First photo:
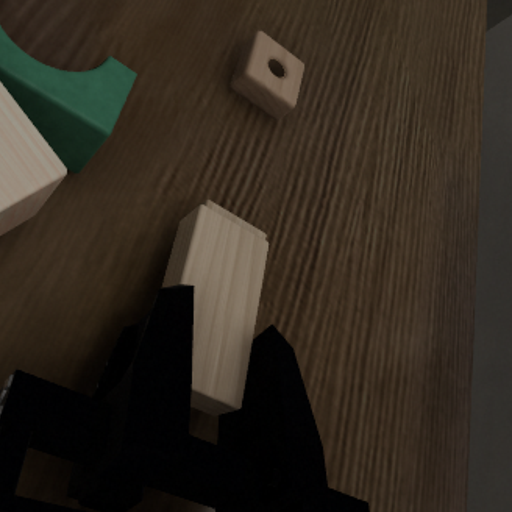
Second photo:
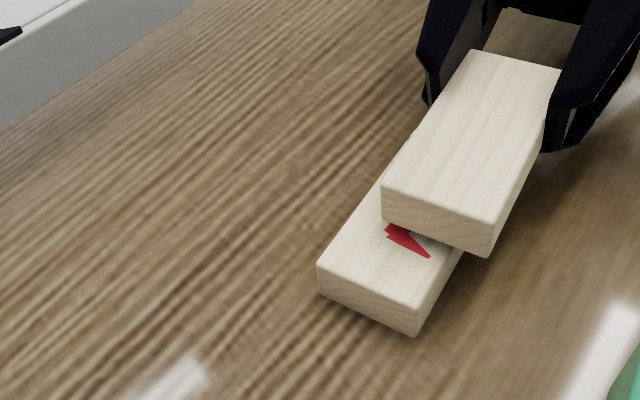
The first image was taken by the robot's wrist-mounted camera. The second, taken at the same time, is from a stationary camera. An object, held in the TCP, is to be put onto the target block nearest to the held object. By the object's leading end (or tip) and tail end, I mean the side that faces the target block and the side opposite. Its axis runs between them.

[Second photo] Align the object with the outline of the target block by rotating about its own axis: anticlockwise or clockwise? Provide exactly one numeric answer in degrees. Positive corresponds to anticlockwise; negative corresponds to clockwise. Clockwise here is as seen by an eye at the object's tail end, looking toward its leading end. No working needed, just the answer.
-1
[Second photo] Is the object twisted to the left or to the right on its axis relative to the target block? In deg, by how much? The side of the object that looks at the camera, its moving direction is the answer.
1° right
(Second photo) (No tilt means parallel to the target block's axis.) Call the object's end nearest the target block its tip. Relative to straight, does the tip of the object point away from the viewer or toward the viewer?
away
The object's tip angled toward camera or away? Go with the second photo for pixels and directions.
away
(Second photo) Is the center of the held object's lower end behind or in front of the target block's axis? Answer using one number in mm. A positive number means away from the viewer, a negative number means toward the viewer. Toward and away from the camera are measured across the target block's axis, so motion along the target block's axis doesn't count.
13
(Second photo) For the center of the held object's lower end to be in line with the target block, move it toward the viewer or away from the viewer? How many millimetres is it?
13 mm toward
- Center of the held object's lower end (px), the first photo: [195, 313]
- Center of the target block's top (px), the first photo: [222, 283]
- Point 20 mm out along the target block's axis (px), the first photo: [257, 264]
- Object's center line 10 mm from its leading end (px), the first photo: [213, 303]
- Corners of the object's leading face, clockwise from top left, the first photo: [179, 220], [245, 256], [214, 417], [133, 384]
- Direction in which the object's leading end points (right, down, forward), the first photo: [-0.54, 0.35, 0.77]
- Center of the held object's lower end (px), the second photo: [475, 162]
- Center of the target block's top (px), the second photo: [416, 204]
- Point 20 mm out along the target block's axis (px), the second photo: [420, 147]
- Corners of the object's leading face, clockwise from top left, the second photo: [466, 85], [559, 110], [487, 261], [379, 220]
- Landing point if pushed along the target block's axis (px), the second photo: [473, 174]
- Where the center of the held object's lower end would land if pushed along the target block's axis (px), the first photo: [188, 316]
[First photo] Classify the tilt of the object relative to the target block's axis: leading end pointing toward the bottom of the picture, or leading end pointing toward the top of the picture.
Down
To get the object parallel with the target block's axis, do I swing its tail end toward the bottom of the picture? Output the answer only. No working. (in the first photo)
Yes
